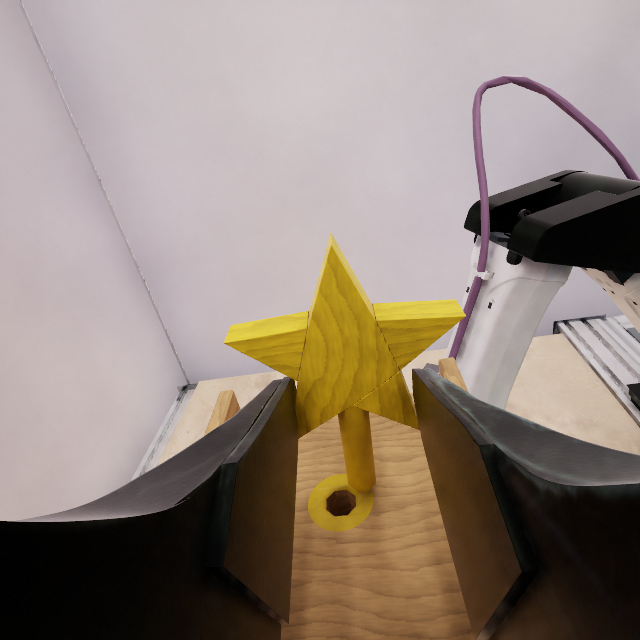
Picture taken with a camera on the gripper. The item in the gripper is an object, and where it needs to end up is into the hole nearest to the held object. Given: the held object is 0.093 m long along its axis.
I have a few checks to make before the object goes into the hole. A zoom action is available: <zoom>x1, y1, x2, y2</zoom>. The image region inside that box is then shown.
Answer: <zoom>300, 410, 440, 550</zoom>
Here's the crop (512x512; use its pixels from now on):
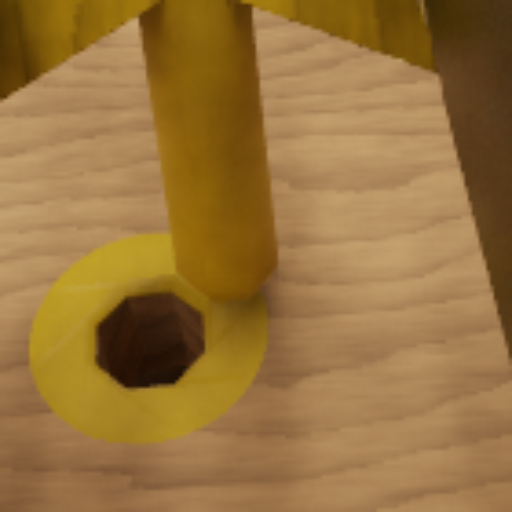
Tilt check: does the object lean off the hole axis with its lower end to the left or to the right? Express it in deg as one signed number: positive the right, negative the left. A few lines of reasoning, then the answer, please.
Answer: Lower end at (228, 270)
30 mm back along its center line: (198, 39)
If it were straight, that would be at (177, 47)
The difference has a component of 22.8 px to the right
At about 11.06 px/mm, that's 22.8 / 11.06 = 2.1 mm
Its tail end leans asin(2.1 / 30) = 4° that way, so its lower end points to the left
Answer: -4
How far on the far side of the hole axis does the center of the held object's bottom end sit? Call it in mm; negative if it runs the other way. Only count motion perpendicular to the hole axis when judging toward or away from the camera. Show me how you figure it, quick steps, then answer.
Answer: Lower end at (228, 270), hole at (147, 331)
Gap along the axis ≈ 2.9 mm
Pushed straight in, it lands at (233, 290)
Its miss has a component of 18.7 px further from the camera
Scale that way ≈ 8.46 px/mm
Offset = 18.7 / 8.46 = 2.2 mm
Answer: 2.2
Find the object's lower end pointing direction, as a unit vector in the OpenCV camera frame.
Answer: [0.14, 0.88, 0.46]
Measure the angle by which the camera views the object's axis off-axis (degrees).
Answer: 41°
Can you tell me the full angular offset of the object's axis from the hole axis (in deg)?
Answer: 4°
